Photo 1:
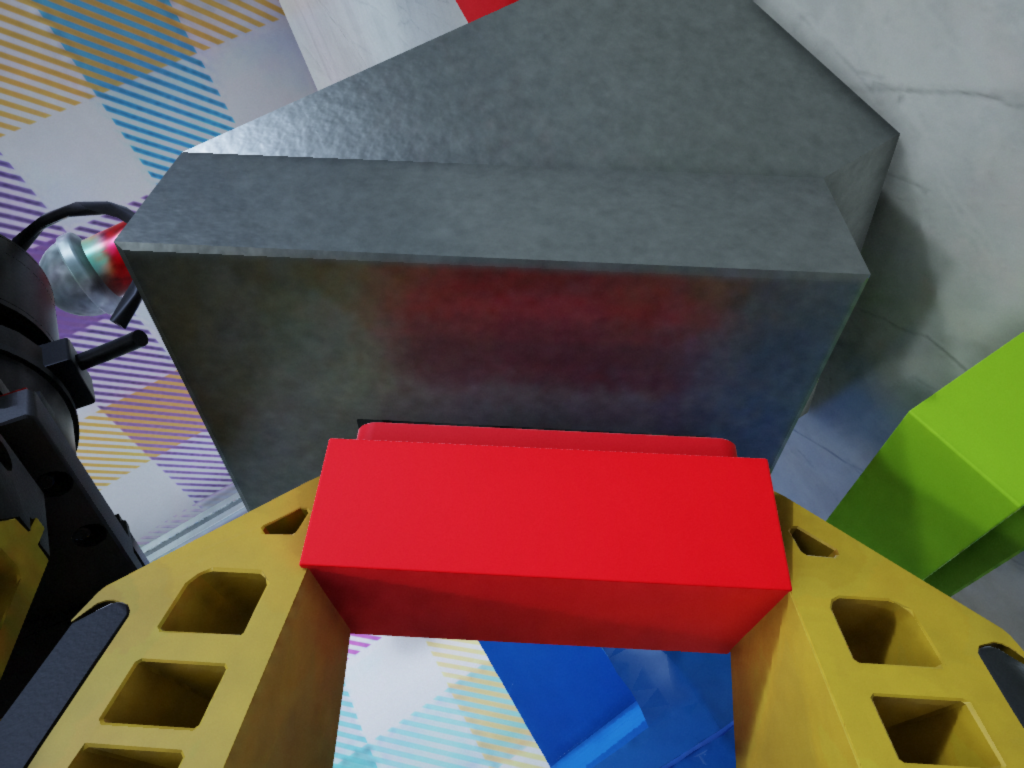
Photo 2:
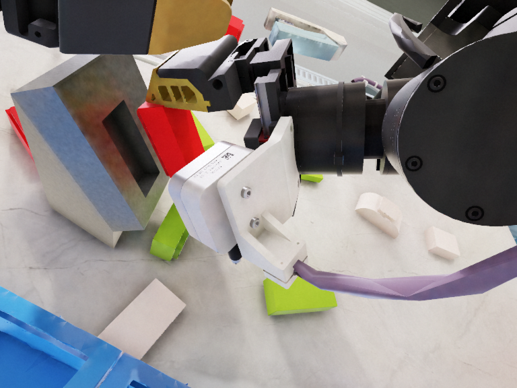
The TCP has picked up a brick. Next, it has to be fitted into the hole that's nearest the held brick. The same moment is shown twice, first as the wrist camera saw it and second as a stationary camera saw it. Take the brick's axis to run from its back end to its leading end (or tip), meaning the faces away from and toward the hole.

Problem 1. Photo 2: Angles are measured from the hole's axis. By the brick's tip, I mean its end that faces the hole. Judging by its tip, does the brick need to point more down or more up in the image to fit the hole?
down
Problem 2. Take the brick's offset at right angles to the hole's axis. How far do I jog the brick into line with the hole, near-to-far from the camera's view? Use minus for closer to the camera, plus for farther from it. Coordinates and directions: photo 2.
-18.3 mm
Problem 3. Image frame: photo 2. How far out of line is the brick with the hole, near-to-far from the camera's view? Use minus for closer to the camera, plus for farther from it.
+18.3 mm
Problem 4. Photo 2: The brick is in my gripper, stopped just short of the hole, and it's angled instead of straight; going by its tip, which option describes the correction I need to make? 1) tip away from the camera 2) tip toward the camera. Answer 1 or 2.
2
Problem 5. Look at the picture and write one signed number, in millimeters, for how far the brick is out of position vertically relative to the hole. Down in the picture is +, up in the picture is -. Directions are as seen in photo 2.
-7.3 mm
